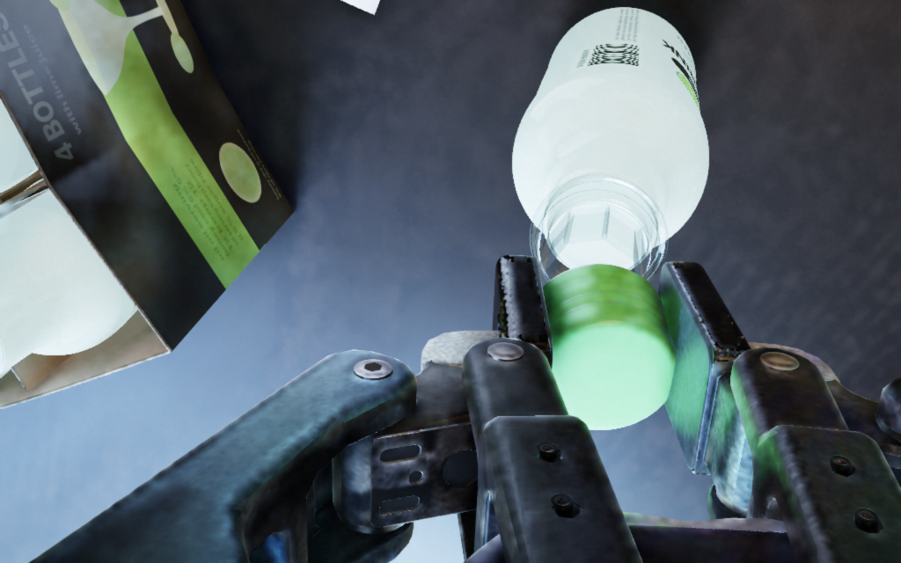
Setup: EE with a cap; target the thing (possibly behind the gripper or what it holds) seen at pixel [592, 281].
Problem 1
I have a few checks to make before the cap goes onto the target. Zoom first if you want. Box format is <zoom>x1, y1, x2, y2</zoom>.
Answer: <zoom>450, 180, 730, 460</zoom>
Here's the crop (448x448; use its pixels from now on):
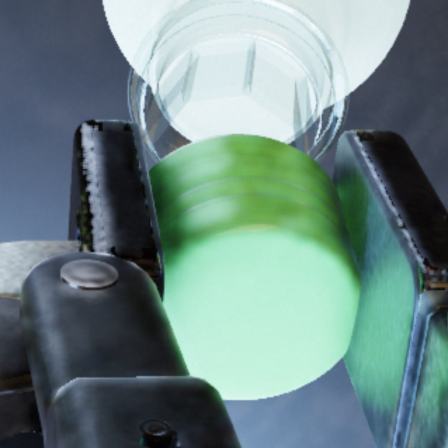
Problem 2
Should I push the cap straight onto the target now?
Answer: No. Tilt the cap's rear end 10° left and 7° towards the camera, pivoting on its leading end. Move the cap 1 mm left and 6 mm towards the camera. Then guide it straight on.
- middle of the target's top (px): [227, 162]
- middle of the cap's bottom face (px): [230, 221]
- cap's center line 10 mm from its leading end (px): [240, 274]
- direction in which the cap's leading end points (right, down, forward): [0.02, -0.55, 0.83]
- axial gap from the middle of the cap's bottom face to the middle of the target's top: 3 mm
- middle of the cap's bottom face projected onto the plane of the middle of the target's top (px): [232, 209]
